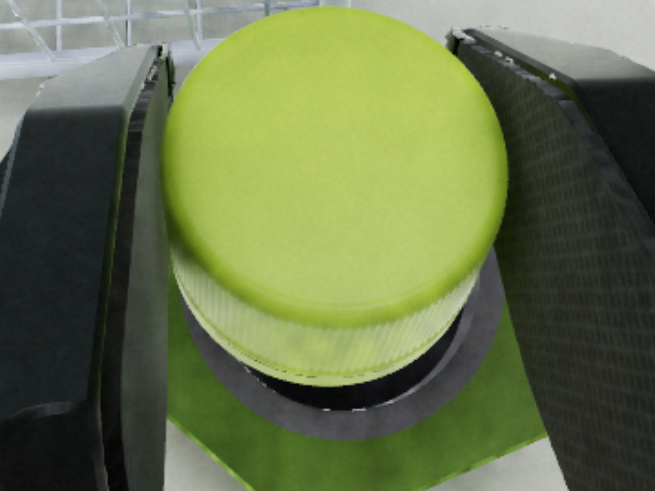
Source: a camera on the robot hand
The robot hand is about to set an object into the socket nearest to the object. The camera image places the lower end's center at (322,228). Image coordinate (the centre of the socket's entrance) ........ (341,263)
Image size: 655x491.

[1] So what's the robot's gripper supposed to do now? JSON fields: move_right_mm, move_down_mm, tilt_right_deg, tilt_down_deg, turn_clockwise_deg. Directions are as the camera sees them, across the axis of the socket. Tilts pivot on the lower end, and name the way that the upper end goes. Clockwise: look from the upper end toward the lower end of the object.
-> {"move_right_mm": 2.5, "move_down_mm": 0.7, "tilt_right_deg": -3, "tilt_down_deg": 12, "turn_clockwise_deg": 0}
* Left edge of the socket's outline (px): (203,263)
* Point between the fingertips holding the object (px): (309,43)
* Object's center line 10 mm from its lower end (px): (328,186)
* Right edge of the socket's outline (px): (479,262)
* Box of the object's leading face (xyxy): [169, 93, 475, 387]
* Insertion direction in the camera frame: [0.03, 0.36, 0.93]
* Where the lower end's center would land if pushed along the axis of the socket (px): (319,257)
